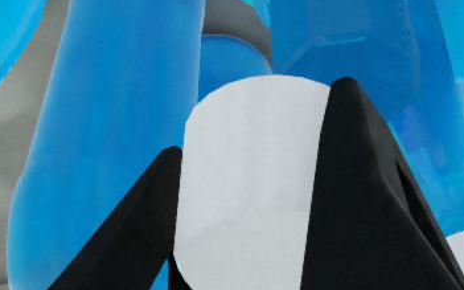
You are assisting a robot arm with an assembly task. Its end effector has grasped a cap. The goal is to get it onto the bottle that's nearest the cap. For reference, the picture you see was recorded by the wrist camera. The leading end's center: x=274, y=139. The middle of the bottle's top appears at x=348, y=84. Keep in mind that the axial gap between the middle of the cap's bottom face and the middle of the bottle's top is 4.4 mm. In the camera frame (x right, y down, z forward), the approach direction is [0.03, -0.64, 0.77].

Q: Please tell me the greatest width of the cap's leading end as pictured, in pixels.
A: 181

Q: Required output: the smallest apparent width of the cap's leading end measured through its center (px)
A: 120

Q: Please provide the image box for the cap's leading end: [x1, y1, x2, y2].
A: [184, 74, 365, 195]

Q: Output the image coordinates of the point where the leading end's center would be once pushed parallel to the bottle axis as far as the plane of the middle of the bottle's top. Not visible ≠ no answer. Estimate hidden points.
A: x=273, y=120

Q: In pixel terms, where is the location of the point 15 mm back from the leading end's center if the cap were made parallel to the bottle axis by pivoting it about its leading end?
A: x=278, y=217

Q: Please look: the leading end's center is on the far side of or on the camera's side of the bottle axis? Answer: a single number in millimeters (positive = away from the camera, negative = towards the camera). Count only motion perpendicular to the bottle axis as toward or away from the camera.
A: 7

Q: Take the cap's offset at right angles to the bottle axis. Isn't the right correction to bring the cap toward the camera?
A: Yes

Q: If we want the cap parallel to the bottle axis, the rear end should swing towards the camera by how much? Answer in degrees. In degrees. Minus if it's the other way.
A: -1.7

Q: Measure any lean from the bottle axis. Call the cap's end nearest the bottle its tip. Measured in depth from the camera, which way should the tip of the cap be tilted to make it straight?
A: Toward the camera
